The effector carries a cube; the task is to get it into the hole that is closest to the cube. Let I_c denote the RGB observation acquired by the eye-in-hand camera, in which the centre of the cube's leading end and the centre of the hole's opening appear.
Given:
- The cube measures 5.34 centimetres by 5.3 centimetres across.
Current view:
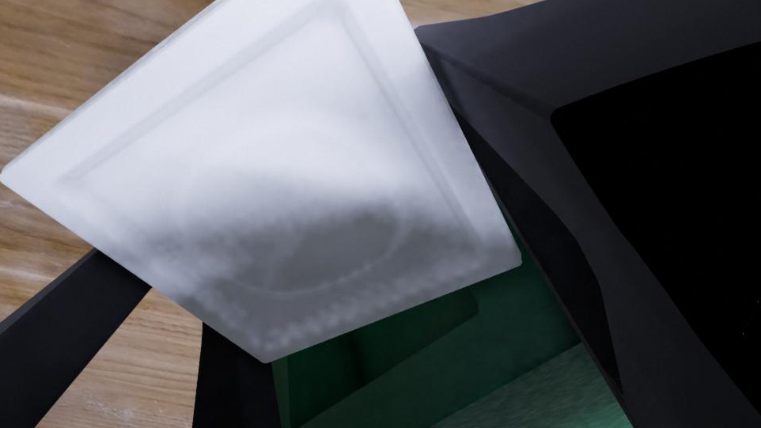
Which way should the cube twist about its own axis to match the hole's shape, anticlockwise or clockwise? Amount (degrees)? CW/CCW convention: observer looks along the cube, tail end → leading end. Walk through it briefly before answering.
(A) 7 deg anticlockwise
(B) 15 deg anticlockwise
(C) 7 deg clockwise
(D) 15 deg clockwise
Across its leading end, its midline runs from (280, 266) to (479, 173)
Matched to the hole, that would run from (279, 276) to (474, 165)
So it's rolled about 7° clockwise
So: A
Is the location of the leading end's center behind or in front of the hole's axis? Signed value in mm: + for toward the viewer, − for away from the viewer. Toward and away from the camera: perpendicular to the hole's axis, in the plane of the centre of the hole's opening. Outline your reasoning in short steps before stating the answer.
Leading end at (371, 223), hole at (354, 282)
Gap along the axis ≈ 15.1 mm
Pushed straight in, it lands at (409, 253)
Its miss has a component of 28.8 px toward the viewer
Scale that way ≈ 2.55 px/mm
Offset = 28.8 / 2.55 = 11.3 mm
So: +11.3
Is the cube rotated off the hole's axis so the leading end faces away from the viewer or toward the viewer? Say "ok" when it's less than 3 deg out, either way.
ok
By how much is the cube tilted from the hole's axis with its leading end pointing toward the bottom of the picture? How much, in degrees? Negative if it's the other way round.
+11
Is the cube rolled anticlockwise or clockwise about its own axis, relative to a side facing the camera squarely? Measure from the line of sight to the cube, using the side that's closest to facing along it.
clockwise
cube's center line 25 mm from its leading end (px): (308, 143)
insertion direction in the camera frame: [0.65, 0.53, 0.54]
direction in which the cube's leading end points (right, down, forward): [0.51, 0.67, 0.54]
